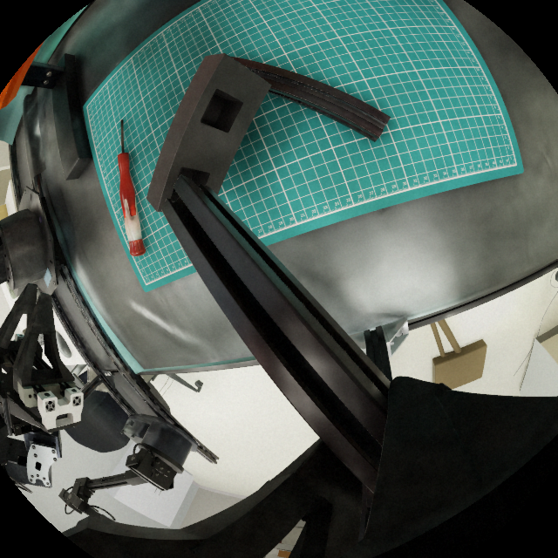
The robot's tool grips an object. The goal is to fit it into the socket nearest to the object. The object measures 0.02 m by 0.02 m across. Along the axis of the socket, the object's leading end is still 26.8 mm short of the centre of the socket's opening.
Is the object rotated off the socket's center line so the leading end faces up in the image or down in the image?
Up

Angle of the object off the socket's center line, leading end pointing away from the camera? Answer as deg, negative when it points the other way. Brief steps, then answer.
Leading end at (186, 198)
50 mm back along its center line: (235, 262)
If it were straight, that would be at (246, 252)
The difference has a component of 1.7 px closer to the camera
At about 1.53 px/mm, that's 1.7 / 1.53 = 1.1 mm
Its rear end leans asin(1.1 / 50) = 1° that way, so its leading end points farther from the camera
Answer: +1

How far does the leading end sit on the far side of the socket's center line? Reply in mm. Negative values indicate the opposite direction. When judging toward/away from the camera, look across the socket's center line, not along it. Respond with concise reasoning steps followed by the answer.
Leading end at (186, 198), socket at (190, 186)
Gap along the axis ≈ 26.8 mm
Pushed straight in, it lands at (167, 181)
Its miss has a component of 21.2 px closer to the camera
Scale that way ≈ 1.33 px/mm
Offset = 21.2 / 1.33 = 15.9 mm
Answer: -15.9

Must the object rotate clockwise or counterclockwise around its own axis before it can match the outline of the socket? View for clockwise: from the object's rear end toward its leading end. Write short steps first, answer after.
Across its leading end, its midline runs from (176, 214) to (196, 181)
Matched to the socket, that would run from (179, 215) to (193, 180)
So it's rolled about 10° clockwise
Answer: Counterclockwise

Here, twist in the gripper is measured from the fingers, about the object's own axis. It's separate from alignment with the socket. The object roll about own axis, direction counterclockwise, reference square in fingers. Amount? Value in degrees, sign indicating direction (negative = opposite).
+1

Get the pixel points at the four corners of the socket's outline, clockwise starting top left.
(181, 166), (210, 173), (198, 203), (169, 200)

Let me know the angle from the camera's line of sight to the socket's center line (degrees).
35°

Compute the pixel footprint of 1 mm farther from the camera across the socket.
1.3

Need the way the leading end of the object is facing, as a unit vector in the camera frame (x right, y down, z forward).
[-0.60, -0.68, 0.41]

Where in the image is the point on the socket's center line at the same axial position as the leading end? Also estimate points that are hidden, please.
(211, 203)

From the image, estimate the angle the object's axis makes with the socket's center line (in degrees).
6°
